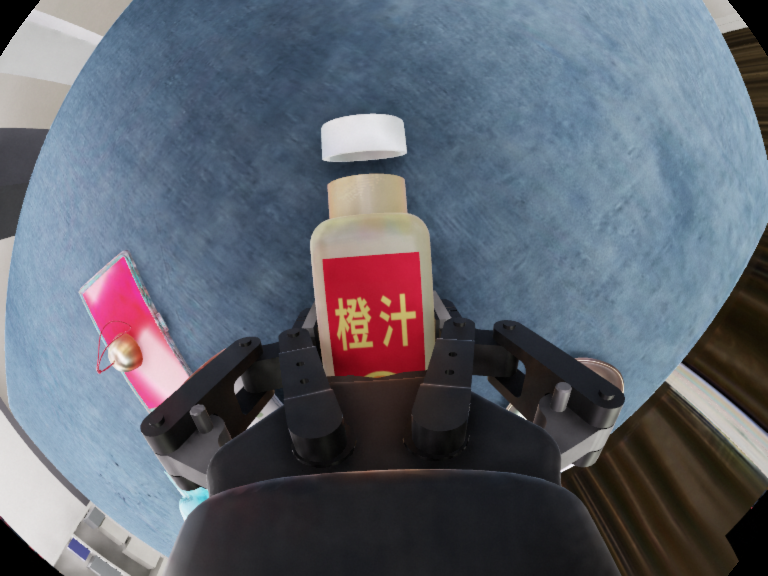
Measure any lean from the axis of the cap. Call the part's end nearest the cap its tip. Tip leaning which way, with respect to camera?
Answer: Away from the camera.
